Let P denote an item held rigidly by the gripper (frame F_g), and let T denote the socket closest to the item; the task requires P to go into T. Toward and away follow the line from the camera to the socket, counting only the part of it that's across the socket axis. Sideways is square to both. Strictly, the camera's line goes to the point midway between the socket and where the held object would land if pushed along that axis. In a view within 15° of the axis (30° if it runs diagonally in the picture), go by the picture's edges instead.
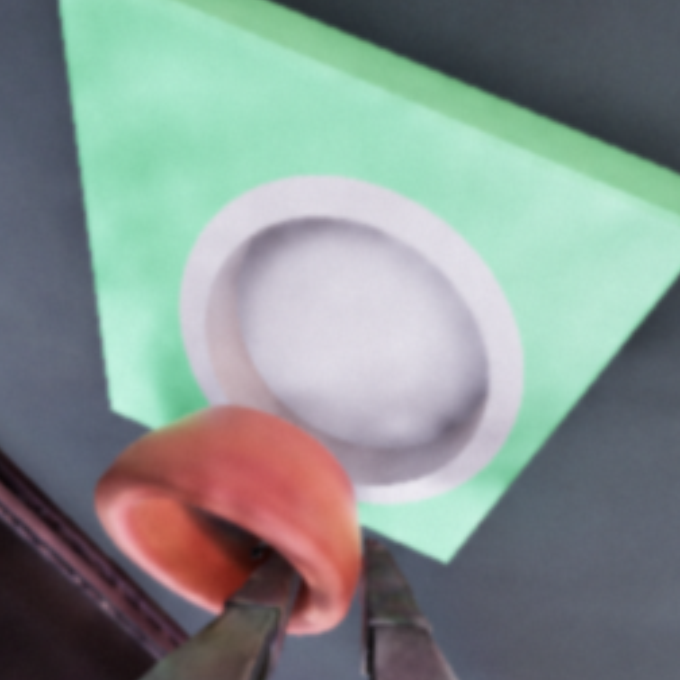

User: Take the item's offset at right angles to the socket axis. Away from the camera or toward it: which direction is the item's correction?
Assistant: Toward the camera.
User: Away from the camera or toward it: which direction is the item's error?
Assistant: Away from the camera.
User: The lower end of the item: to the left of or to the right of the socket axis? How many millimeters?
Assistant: 1.4 mm left
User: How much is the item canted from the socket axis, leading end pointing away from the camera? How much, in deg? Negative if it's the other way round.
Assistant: -5
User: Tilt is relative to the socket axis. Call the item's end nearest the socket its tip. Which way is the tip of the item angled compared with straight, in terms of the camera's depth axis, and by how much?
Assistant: Toward the camera, 5°
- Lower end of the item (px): [268, 475]
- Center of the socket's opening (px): [337, 376]
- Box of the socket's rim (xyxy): [204, 216, 488, 486]
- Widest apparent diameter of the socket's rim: 305 px
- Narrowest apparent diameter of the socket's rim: 245 px
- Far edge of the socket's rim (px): [285, 458]
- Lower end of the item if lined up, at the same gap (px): [323, 400]
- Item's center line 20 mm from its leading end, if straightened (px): [236, 526]
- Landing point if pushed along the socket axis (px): [283, 453]
